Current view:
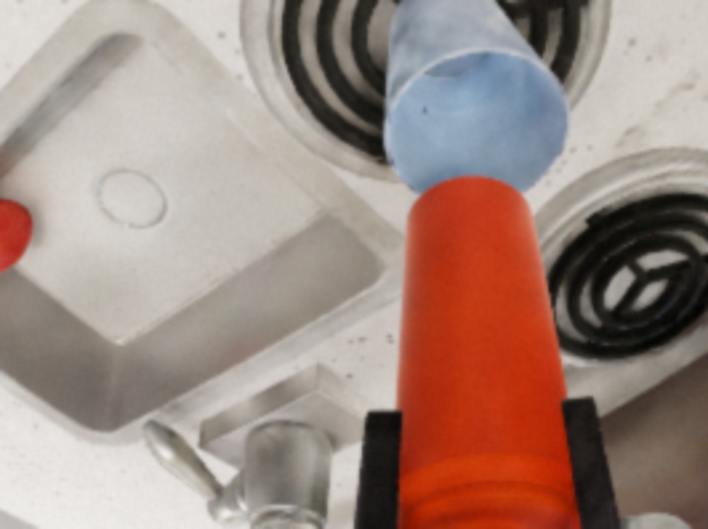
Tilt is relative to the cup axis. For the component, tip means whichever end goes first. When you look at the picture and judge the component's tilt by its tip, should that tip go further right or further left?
The tip should go further left.
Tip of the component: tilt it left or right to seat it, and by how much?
Left by 6.9°
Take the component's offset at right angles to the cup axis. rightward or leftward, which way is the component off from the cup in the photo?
leftward
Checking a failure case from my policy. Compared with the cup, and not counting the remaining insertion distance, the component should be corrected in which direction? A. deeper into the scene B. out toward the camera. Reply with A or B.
B
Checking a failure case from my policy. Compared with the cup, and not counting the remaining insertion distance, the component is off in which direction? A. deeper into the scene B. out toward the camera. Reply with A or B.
A
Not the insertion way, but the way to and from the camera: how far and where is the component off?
21 mm too far from the camera
